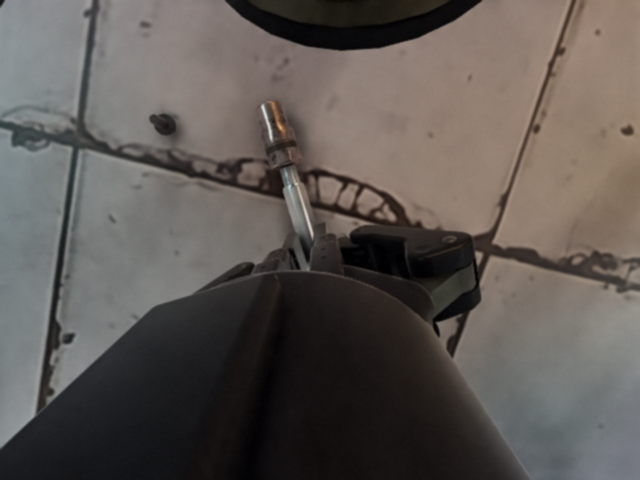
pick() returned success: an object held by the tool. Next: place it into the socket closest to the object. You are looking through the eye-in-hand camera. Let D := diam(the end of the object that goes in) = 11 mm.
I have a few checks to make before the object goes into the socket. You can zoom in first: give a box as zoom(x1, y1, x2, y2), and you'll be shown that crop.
zoom(240, 120, 340, 220)
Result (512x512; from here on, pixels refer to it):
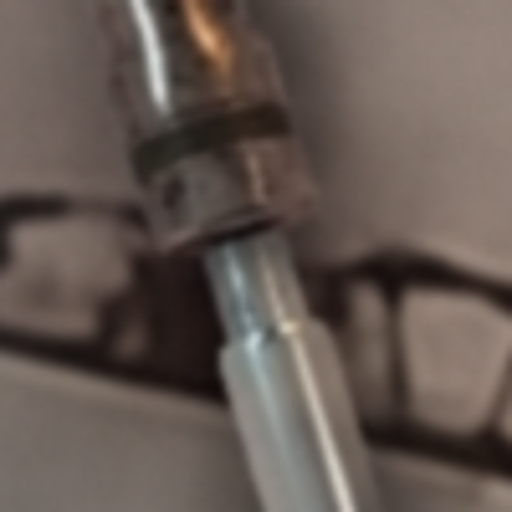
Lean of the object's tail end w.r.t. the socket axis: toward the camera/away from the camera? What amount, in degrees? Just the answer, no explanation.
4° toward
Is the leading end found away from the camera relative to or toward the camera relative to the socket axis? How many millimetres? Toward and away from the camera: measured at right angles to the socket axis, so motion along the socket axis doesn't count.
Hard to tell from this view: somewhere between 11 mm toward and 6 mm away. A closer look or another angle would help.
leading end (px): (244, 248)
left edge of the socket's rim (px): (193, 247)
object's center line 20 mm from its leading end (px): (289, 395)
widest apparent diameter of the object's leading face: 84 px
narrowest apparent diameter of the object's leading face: 19 px
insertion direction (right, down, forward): [-0.30, -0.94, -0.14]
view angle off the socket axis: 81°
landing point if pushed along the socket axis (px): (240, 235)
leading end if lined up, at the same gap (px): (244, 245)
